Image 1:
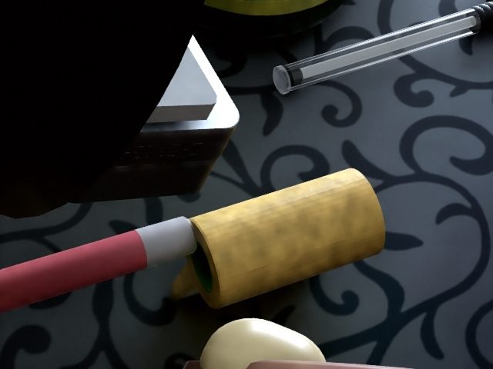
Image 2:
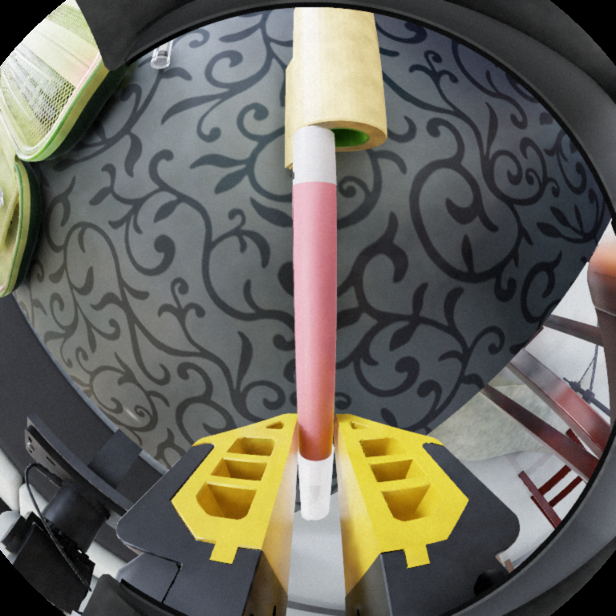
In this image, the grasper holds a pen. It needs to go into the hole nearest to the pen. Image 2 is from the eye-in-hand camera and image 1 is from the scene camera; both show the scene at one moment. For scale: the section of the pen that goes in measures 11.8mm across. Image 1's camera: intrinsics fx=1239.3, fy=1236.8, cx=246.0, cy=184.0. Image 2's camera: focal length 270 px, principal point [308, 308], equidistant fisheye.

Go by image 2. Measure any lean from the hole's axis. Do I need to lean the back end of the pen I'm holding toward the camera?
No.
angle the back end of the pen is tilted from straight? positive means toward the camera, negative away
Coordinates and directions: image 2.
+2°
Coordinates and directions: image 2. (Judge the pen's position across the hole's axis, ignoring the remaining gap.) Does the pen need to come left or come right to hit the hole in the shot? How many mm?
Right, 7 mm
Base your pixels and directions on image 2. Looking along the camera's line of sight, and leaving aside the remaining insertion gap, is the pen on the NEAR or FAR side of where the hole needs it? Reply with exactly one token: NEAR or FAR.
NEAR
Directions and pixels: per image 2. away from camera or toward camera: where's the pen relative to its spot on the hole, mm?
toward camera, 6 mm
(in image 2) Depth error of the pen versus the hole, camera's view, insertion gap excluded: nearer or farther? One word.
nearer
